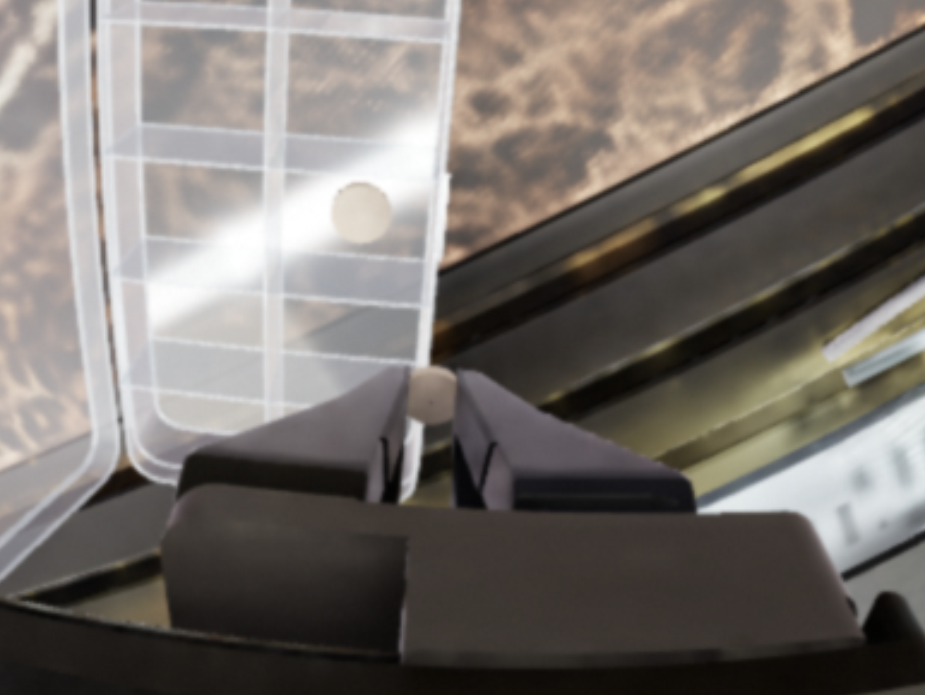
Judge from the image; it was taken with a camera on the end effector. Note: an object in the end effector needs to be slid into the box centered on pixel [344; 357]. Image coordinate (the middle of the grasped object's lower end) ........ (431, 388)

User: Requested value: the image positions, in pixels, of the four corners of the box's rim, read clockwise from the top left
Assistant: (266, 296), (427, 308), (418, 413), (268, 401)

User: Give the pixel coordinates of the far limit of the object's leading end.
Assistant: (428, 413)

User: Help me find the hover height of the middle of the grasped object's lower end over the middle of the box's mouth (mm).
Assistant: 1.4 mm

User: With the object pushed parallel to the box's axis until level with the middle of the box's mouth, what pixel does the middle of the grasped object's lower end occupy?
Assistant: (431, 384)

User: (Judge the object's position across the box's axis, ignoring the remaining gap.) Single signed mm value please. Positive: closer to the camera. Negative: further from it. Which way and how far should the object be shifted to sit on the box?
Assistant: 4.4

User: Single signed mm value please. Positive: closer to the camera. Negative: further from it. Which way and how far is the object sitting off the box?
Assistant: -4.4
